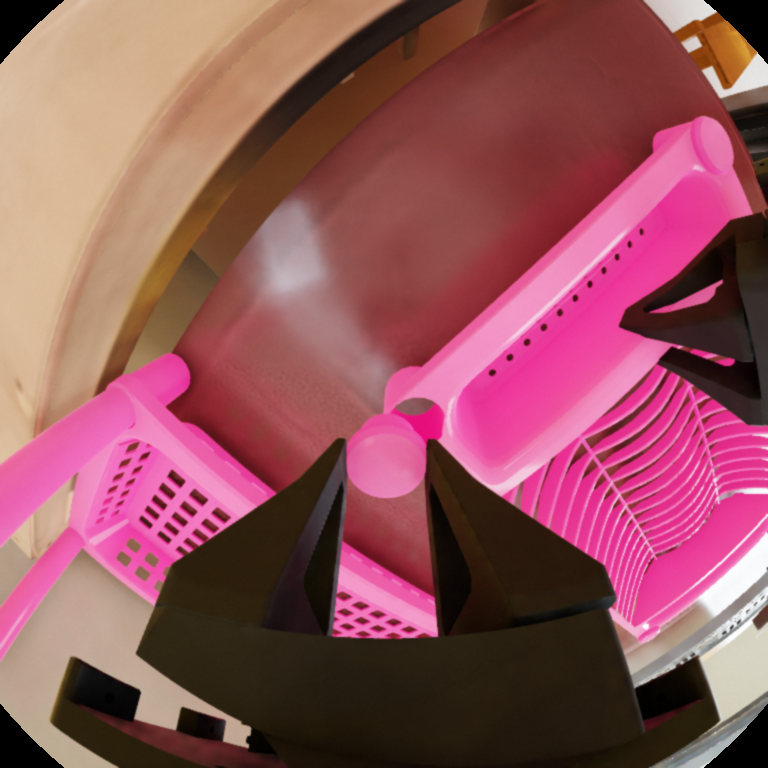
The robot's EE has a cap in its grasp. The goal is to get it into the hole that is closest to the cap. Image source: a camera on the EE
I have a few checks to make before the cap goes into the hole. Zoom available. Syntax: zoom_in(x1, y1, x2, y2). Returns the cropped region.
zoom_in(290, 330, 490, 530)
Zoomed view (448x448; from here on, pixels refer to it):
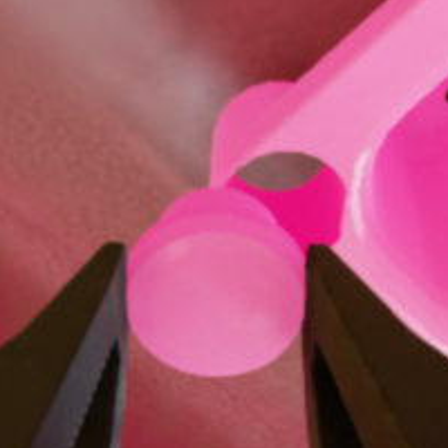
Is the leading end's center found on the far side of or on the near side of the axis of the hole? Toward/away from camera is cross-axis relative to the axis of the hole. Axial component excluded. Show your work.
Leading end at (217, 243), hole at (284, 211)
Gap along the axis ≈ 6.9 mm
Pushed straight in, it lands at (218, 224)
Its miss has a component of 10.9 px to the far side
Scale that way ≈ 4.8 px/mm
Offset = 10.9 / 4.8 = 2.3 mm
=> Far side
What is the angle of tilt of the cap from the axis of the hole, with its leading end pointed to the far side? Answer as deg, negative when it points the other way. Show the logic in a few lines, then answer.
Leading end at (217, 243)
20 mm back along its center line: (215, 309)
If it were straight, that would be at (214, 310)
The difference has a component of 1.5 px to the near side
At about 5.28 px/mm, that's 1.5 / 5.28 = 0.3 mm
Its back end leans asin(0.3 / 20) = 1° that way, so its leading end points to the far side
=> 1
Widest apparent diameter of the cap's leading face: 126 px
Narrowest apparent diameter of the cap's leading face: 108 px
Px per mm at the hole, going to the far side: 4.8
